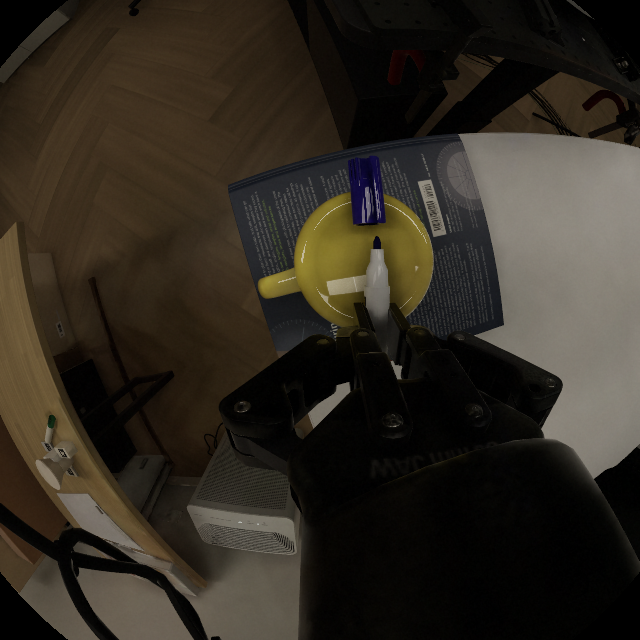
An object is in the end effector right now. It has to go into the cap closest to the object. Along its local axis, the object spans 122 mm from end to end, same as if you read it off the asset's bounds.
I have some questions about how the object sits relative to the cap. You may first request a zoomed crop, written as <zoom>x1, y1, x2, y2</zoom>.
<zoom>330, 210, 430, 310</zoom>
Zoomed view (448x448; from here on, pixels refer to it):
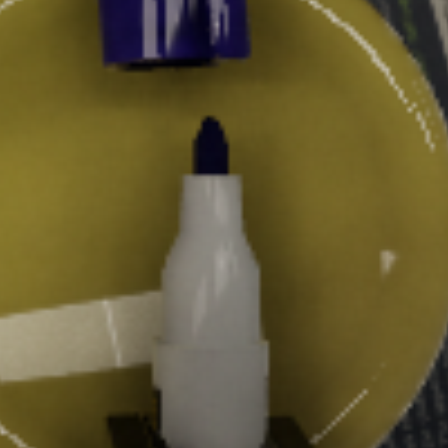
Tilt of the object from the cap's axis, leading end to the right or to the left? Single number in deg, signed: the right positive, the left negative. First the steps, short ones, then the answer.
Leading end at (210, 116)
30 mm back along its center line: (210, 352)
If it were straight, that would be at (223, 352)
The difference has a component of 13.0 px to the left
At about 7.8 px/mm, that's 13.0 / 7.8 = 1.7 mm
Its back end leans asin(1.7 / 30) = 3° that way, so its leading end points to the right
Answer: 3
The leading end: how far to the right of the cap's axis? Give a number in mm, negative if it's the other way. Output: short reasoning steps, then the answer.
Leading end at (210, 116), cap at (165, 64)
Gap along the axis ≈ 6.7 mm
Pushed straight in, it lands at (207, 63)
Its miss has a component of 41.5 px to the right
Scale that way ≈ 8.01 px/mm
Offset = 41.5 / 8.01 = 5.2 mm
Answer: 5.2
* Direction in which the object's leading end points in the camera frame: [-0.02, -0.97, -0.25]
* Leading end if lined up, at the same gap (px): (169, 117)
